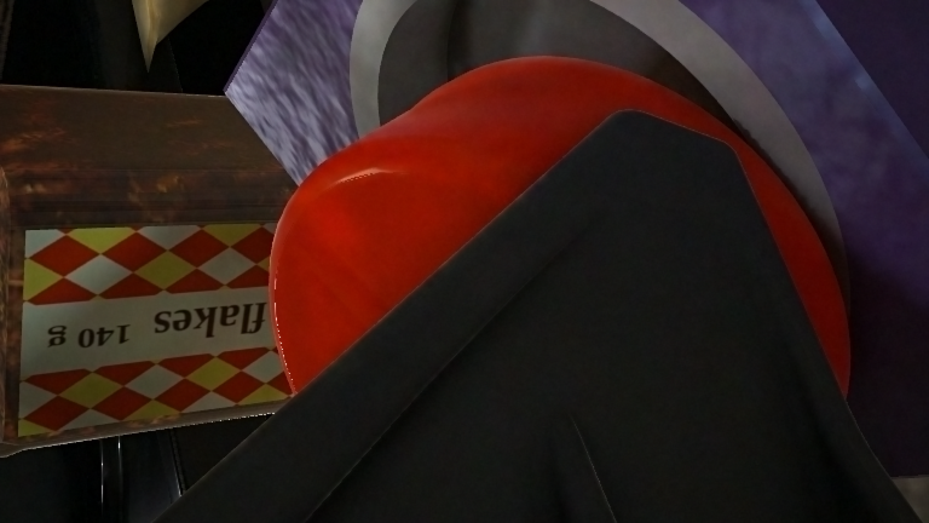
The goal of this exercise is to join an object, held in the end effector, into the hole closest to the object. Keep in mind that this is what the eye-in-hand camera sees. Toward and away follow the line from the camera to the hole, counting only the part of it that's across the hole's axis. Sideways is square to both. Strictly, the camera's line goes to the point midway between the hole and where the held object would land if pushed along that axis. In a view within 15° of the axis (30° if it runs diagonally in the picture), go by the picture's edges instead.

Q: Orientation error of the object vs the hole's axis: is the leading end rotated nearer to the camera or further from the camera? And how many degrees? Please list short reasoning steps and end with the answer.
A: Leading end at (584, 306)
10 mm back along its center line: (537, 353)
If it were straight, that would be at (528, 362)
The difference has a component of 10.4 px nearer to the camera
At about 4.71 px/mm, that's 10.4 / 4.71 = 2.2 mm
Its back end leans asin(2.2 / 10) = 13° that way, so its leading end points further from the camera
Final answer: Further, 13 deg
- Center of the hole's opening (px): (559, 217)
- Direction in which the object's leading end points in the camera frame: [0.57, -0.46, 0.68]
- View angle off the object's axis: 43 deg
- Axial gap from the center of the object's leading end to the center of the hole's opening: 6.4 mm
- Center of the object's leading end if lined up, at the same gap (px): (525, 247)
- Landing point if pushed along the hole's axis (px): (616, 273)
